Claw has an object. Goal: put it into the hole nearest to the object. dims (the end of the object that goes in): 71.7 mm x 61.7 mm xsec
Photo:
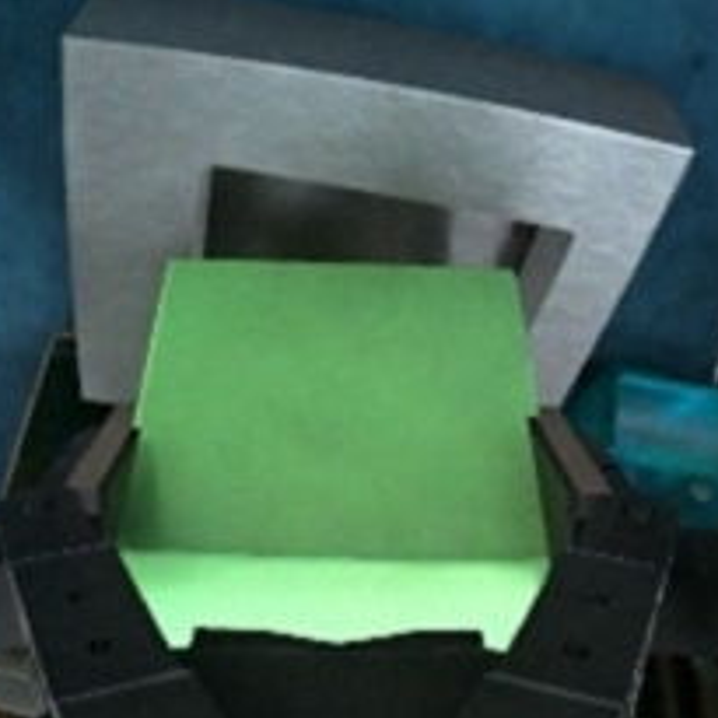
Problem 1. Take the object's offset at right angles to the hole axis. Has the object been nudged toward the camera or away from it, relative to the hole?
Away from it
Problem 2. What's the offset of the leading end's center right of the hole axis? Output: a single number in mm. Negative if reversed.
-4.8
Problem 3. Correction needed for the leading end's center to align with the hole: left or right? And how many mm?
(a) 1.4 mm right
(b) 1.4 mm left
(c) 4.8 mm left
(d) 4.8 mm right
d
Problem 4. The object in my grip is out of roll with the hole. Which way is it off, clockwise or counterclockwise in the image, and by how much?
Counterclockwise, by 9°.
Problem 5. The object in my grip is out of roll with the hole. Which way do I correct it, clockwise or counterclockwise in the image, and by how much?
Clockwise, by 9°.
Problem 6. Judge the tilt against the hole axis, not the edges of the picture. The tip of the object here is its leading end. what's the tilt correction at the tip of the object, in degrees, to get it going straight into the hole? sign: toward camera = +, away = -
-2°
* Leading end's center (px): [338, 357]
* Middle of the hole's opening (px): [361, 315]
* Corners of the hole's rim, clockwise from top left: [198, 162], [578, 228], [484, 427], [183, 384]
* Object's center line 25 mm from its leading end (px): [332, 449]
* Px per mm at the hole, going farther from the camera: 3.2
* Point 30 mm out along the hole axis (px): [357, 423]
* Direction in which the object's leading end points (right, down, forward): [0.04, -0.72, 0.70]
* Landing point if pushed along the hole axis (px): [338, 346]
